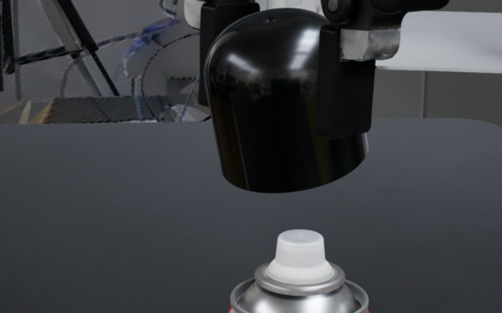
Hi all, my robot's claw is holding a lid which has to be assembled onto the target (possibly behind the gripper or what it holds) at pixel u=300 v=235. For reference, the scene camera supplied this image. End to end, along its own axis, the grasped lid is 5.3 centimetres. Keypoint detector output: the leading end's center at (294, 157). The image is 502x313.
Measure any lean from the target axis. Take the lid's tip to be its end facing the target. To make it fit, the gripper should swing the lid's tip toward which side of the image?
Left

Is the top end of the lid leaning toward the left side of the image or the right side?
Left side

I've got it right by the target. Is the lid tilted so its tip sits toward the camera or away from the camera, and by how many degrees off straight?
Tip away from the camera, 11°

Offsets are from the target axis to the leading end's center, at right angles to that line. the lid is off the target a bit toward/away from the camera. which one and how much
away, 3.2 mm

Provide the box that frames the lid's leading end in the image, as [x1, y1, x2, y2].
[221, 123, 368, 193]

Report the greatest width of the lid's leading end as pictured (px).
148 px

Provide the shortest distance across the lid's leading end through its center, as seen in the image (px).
66 px

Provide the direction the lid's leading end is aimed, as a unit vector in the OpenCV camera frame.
[0.17, 0.88, 0.44]

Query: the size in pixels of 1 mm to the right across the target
2.8

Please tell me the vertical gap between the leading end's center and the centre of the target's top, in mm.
28.4 mm

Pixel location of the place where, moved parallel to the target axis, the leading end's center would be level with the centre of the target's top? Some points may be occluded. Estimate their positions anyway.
(293, 232)

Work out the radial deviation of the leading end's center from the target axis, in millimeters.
4.3 mm
